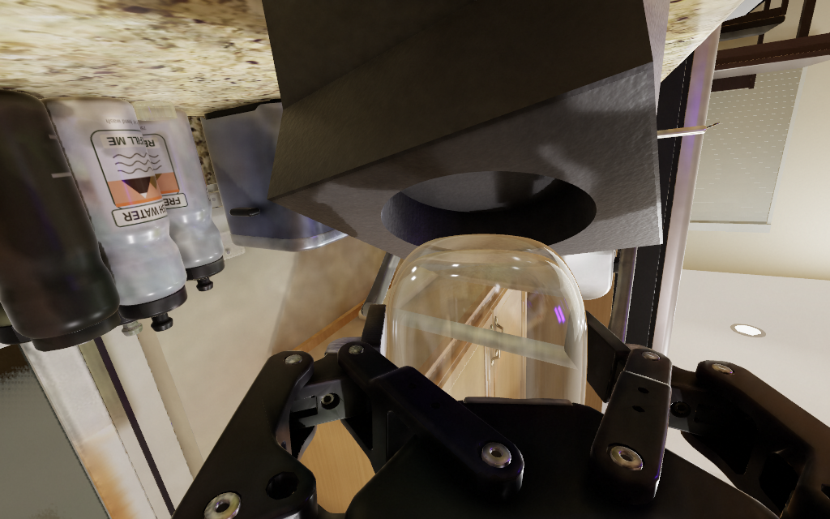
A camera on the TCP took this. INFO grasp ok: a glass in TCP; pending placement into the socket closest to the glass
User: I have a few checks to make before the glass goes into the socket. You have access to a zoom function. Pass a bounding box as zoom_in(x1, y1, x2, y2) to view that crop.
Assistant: zoom_in(320, 90, 720, 490)
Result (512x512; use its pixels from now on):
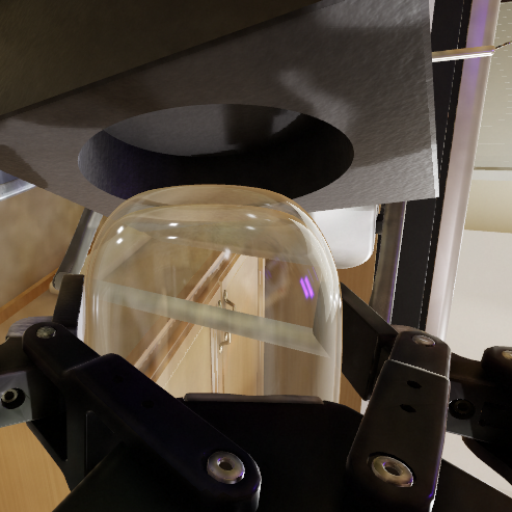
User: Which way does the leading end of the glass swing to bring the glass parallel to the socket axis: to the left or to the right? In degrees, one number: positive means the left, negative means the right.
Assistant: 0
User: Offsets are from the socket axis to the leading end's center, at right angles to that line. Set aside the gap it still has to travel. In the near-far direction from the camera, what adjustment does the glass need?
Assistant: Move it nearer the camera.
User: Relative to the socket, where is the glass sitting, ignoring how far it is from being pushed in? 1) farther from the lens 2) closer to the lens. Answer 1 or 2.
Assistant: 1
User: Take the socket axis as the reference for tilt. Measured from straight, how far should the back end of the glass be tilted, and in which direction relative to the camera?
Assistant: 8°, toward the camera
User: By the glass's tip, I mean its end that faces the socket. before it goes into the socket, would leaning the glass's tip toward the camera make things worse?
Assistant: yes
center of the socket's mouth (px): (208, 171)
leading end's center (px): (206, 197)
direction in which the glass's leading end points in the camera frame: [0.03, -0.99, 0.14]
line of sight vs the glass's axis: 80°
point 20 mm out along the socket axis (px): (208, 231)
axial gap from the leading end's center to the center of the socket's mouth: 0.42 cm
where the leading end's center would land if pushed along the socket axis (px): (206, 185)
